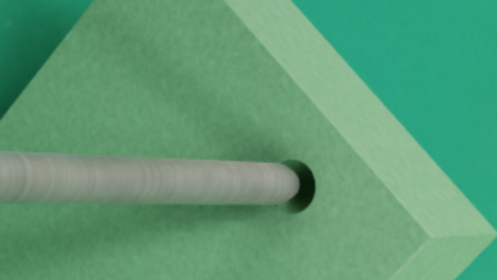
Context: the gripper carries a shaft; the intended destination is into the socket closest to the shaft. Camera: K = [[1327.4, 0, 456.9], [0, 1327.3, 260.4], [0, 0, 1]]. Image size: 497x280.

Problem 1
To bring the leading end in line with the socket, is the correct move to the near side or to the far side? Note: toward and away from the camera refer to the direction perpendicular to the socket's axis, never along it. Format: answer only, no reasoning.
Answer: Far side

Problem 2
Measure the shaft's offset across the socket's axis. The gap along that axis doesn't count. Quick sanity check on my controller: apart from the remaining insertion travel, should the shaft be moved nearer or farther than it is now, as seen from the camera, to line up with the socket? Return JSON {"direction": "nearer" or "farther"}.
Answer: {"direction": "farther"}

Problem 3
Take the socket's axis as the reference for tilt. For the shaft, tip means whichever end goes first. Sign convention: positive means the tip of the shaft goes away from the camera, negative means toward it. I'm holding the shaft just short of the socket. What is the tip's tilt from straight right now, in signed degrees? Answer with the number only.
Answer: -9

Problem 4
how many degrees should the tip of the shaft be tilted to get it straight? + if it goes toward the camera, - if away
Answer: -9°

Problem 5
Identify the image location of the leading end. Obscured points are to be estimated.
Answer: (288,184)

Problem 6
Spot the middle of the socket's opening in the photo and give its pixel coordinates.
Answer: (291,186)

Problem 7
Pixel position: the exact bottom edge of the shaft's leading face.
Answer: (288,200)

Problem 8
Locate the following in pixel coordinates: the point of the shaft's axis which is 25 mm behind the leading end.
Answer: (200,182)

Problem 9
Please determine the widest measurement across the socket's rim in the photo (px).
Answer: 55 px

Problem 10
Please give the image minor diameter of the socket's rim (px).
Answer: 47 px

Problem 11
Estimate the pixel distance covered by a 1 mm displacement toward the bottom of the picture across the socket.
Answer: 5.1

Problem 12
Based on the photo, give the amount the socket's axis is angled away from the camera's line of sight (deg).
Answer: 30°

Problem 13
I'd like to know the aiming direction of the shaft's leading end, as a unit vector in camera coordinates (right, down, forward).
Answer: [0.52, -0.03, 0.85]

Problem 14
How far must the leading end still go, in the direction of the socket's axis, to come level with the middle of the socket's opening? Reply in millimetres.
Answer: 2 mm

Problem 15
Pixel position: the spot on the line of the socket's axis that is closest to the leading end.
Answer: (285,186)

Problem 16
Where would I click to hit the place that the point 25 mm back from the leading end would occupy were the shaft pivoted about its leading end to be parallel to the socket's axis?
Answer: (217,181)

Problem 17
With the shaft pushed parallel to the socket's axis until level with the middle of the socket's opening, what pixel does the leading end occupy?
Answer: (294,184)
